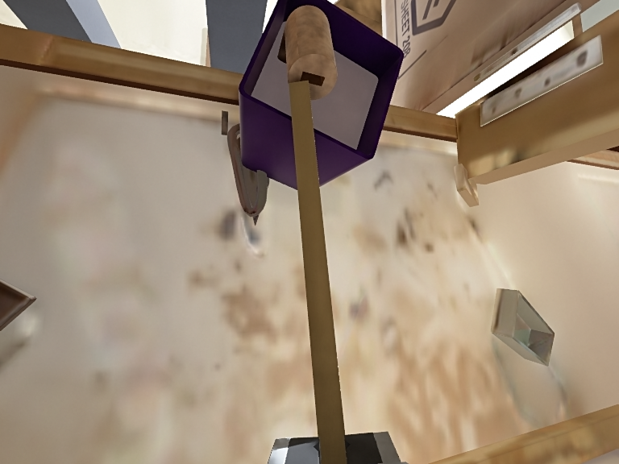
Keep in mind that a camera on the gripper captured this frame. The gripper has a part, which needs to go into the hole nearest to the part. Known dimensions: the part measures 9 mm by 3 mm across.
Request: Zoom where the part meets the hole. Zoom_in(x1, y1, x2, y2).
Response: zoom_in(260, 60, 360, 160)
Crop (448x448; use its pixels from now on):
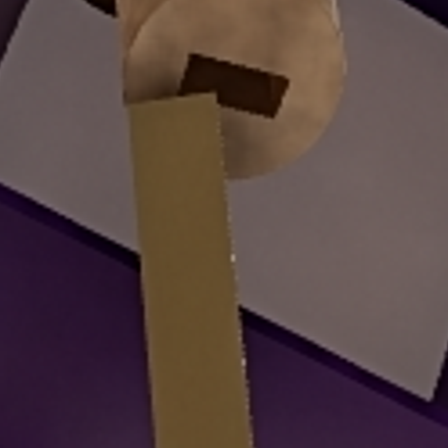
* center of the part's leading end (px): (173,109)
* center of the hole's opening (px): (234,86)
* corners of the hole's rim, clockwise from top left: (190,52), (291,78), (275,119), (177,95)
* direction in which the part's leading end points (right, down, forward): [-0.09, -0.97, 0.23]
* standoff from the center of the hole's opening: 2.4 mm
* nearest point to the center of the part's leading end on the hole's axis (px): (235,102)
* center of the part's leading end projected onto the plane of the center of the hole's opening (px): (171,93)

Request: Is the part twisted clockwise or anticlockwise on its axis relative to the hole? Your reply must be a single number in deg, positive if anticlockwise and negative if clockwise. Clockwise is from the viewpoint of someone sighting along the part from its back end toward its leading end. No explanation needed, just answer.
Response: 24

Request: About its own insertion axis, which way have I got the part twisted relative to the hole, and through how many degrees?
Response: Counterclockwise, through 24 degrees.

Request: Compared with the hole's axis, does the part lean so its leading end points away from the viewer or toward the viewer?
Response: toward
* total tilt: 10°
